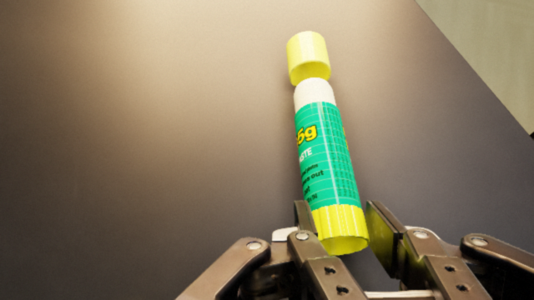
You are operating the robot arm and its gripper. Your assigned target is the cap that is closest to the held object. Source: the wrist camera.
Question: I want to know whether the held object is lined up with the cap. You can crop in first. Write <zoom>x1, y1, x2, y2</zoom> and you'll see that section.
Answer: <zoom>230, 40, 430, 240</zoom>
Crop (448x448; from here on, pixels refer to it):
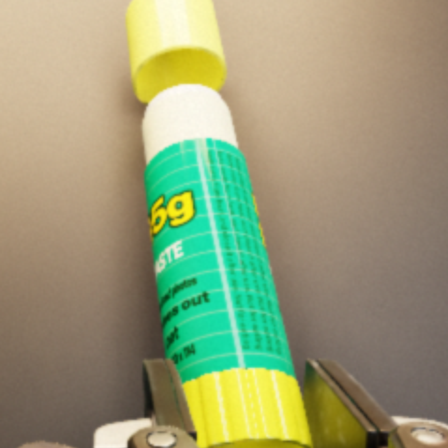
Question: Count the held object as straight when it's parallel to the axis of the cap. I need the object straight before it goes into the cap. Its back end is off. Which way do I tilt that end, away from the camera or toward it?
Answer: Away from the camera.
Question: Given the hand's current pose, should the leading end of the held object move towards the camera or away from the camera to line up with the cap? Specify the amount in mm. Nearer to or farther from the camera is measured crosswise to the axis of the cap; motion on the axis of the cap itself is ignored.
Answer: Away, 0.5 mm
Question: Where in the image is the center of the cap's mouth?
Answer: (179, 80)
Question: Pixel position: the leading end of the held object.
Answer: (184, 112)
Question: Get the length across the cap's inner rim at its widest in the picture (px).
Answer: 88 px
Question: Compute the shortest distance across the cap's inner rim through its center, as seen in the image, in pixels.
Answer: 58 px
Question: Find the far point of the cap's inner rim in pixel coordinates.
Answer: (183, 107)
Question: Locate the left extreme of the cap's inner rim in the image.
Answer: (136, 88)
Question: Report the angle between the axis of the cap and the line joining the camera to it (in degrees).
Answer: 49°
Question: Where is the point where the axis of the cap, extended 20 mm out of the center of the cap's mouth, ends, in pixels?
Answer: (187, 129)
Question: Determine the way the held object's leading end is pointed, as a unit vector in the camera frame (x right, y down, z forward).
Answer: [-0.04, -0.82, 0.57]
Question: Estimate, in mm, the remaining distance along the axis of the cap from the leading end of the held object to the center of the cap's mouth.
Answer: 13.9 mm
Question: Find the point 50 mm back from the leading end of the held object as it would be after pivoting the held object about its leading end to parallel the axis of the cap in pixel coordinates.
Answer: (206, 253)
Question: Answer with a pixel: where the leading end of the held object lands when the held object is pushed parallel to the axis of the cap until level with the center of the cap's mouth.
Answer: (178, 79)
